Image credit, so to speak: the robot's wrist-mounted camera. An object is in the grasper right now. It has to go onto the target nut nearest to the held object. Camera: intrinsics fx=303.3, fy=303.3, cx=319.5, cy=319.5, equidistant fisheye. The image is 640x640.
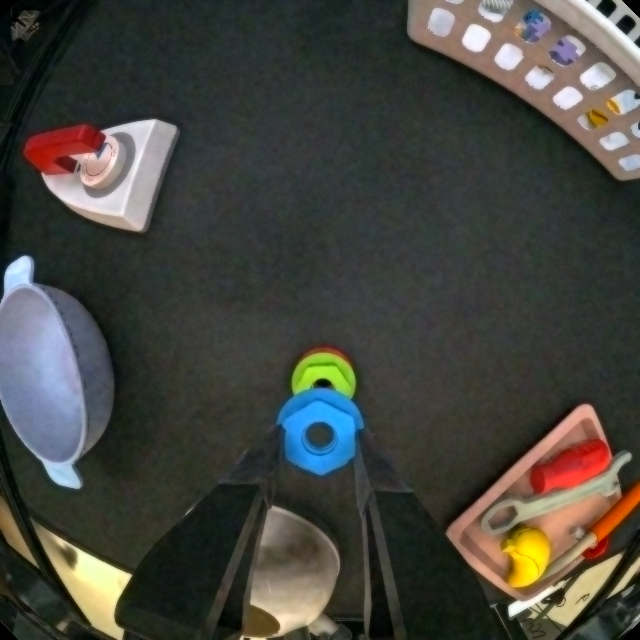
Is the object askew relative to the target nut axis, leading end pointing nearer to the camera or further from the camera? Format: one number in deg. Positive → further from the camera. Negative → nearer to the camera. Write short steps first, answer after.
Leading end at [319, 430]
10 mm back along its center line: [319, 436]
If it were straight, that would be at [318, 441]
The difference has a component of 4.7 px nearer to the camera
At about 2.44 px/mm, that's 4.7 / 2.44 = 1.9 mm
Its back end leans asin(1.9 / 10) = 11° that way, so its leading end points further from the camera
Answer: 11
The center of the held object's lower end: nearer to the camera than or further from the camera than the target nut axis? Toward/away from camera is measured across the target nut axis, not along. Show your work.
Leading end at [319, 430], target nut at [322, 390]
Gap along the axis ≈ 34.6 mm
Pushed straight on, it lands at [322, 402]
Its miss has a component of 11.4 px further from the camera
Scale that way ≈ 1.9 px/mm
Offset = 11.4 / 1.9 = 6.0 mm
Answer: further
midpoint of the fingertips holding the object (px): [320, 431]
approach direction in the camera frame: [0.04, -0.06, 1.00]
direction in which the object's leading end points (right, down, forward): [0.01, 0.13, 0.99]
